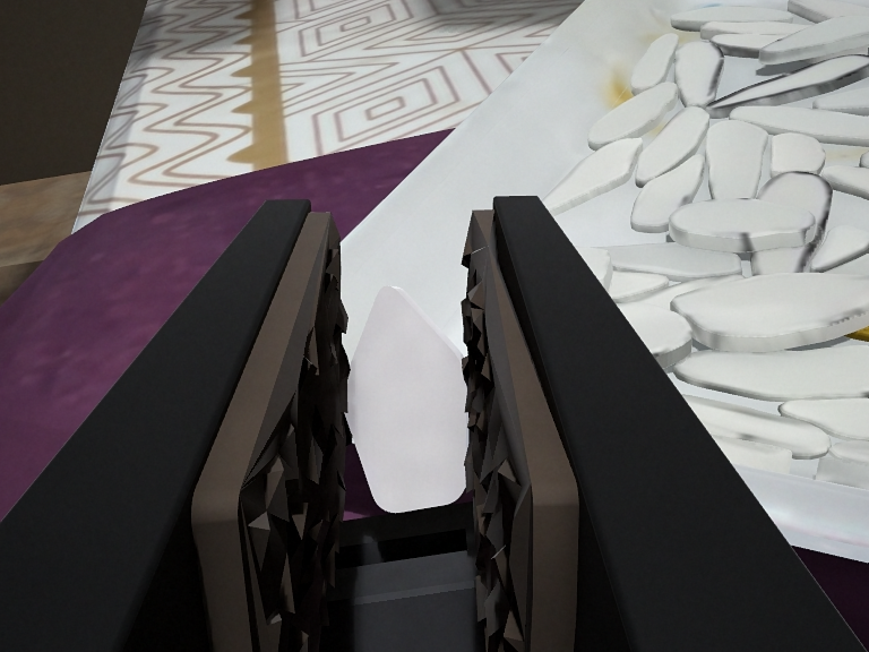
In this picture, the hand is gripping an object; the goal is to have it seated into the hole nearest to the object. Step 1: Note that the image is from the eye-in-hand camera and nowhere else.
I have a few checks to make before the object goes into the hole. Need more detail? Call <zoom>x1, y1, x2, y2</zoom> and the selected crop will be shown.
<zoom>220, 100, 740, 620</zoom>
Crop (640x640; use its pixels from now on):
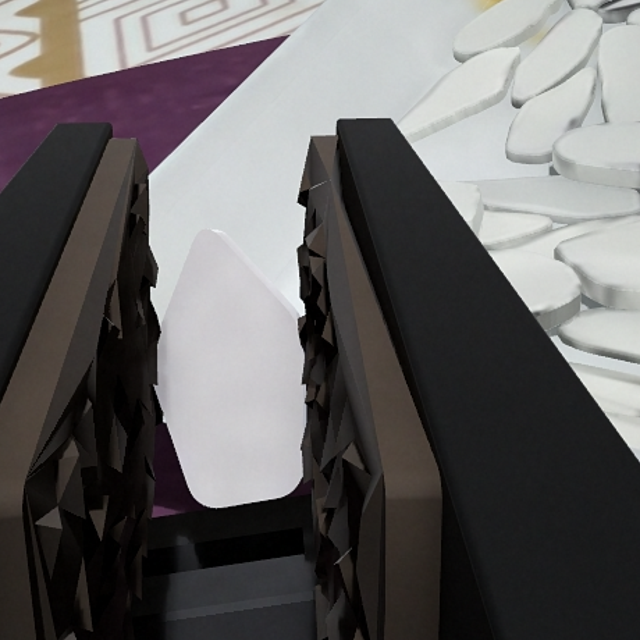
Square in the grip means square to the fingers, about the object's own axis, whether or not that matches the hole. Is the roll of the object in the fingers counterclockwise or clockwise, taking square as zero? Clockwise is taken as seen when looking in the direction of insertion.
Clockwise
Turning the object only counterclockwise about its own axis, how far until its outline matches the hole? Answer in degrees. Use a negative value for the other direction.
+8
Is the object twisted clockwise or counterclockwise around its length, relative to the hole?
Clockwise
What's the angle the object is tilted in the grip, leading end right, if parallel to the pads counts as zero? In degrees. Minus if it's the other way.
+7
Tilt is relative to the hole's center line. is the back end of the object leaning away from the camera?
yes
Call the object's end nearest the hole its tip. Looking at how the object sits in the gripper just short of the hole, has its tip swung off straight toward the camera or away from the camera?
Its tip has swung 7° toward the camera.
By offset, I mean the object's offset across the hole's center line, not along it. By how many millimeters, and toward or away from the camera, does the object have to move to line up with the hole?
4 mm away from the camera.
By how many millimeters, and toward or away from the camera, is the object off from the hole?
4 mm toward the camera.
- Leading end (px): (252, 498)
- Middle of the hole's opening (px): (218, 552)
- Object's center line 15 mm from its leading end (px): (225, 309)
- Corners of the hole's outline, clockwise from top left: (138, 551), (302, 527), (304, 553), (129, 579)
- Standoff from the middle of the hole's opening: 5 mm
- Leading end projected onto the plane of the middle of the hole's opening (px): (262, 561)
